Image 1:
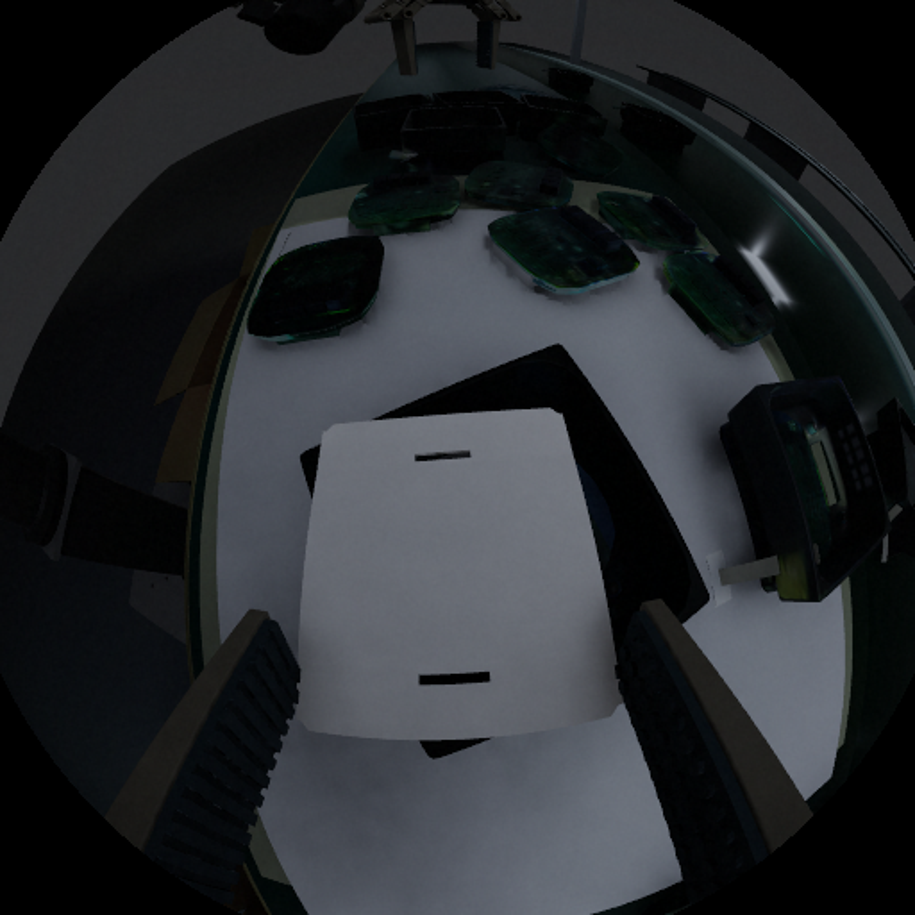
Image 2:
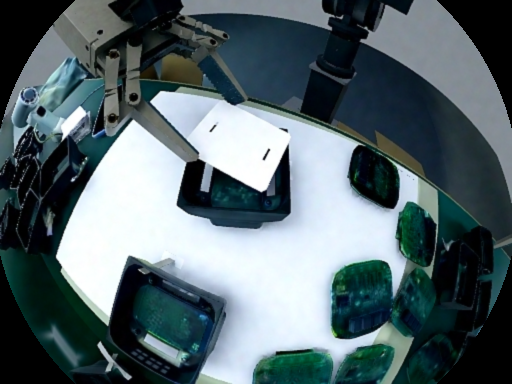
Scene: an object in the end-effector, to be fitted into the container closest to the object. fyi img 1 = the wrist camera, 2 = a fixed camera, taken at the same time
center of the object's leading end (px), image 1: x=447, y=558
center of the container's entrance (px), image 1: x=510, y=537
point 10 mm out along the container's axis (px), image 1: x=515, y=531
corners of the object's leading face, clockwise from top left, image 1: x=323, y=447, x=564, y=429, x=617, y=685, x=299, y=701
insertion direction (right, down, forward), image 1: [0.03, 0.34, 0.94]
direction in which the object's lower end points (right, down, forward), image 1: [0.04, 0.55, 0.84]
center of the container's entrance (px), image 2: x=236, y=161
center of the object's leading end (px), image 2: x=239, y=140
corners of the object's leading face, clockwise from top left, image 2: x=226, y=102, x=285, y=133, x=256, y=190, x=186, y=152
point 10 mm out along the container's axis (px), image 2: x=236, y=155
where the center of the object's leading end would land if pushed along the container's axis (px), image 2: x=240, y=147
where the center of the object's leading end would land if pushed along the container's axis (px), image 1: x=449, y=560
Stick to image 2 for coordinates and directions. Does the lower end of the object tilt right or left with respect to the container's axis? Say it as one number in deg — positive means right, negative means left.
-11.1
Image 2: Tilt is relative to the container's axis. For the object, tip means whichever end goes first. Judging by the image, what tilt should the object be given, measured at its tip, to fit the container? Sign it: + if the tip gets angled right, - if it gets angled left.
11.1°
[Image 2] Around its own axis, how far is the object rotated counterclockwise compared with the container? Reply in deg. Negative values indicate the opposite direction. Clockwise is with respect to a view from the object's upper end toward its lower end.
-21.6
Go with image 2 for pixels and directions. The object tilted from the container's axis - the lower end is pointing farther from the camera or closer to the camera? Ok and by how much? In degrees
7.3° farther
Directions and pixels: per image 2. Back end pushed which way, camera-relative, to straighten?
Away from the camera.
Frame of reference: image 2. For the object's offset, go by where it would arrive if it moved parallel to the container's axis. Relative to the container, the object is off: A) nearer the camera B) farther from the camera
B
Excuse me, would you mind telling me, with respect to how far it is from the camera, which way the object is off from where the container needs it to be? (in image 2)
Too far from the camera
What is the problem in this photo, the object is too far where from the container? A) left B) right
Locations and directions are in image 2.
B
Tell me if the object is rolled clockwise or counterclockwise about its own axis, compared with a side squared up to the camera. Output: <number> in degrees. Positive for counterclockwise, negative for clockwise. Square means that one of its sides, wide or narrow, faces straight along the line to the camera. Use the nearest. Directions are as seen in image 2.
-14.6
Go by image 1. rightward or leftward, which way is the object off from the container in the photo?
leftward
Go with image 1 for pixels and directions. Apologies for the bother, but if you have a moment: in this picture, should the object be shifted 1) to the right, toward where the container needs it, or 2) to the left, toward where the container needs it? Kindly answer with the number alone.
1
